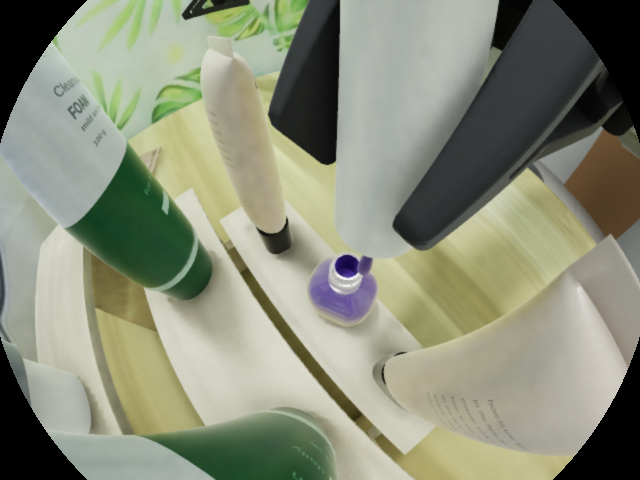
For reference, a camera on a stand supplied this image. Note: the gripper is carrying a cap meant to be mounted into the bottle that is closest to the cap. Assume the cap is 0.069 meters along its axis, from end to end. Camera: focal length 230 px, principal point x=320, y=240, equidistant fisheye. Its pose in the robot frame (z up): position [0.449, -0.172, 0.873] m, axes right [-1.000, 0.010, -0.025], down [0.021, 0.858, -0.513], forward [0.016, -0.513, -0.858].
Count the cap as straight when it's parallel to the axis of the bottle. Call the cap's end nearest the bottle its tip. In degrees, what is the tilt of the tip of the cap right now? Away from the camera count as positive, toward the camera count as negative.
+2°

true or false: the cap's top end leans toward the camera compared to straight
true

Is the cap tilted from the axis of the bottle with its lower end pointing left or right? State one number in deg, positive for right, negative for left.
1

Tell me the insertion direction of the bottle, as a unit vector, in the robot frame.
[0.00, 0.00, -1.00]

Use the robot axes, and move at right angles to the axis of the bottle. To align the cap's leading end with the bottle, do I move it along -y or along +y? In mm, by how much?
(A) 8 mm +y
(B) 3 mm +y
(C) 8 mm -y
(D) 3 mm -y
C

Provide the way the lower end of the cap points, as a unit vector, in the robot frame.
[-0.04, -0.03, -1.00]

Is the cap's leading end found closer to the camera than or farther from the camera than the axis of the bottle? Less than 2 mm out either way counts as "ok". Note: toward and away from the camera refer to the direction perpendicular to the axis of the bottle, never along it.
Closer

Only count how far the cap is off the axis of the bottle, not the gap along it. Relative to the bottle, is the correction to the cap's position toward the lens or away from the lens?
Away from the lens

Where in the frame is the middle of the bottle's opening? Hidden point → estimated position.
x=347, y=265

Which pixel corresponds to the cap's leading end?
x=363, y=271

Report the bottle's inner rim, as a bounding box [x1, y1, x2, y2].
[335, 254, 359, 277]

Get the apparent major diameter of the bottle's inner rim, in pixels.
25

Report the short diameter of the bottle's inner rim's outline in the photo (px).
22

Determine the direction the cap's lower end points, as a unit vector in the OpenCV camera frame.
[0.06, 0.48, 0.87]

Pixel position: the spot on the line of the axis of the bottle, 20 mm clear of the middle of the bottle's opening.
x=353, y=236

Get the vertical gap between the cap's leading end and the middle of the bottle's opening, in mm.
13

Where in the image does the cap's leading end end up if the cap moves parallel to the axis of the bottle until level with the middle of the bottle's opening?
x=358, y=285

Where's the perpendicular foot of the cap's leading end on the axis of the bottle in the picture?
x=350, y=248
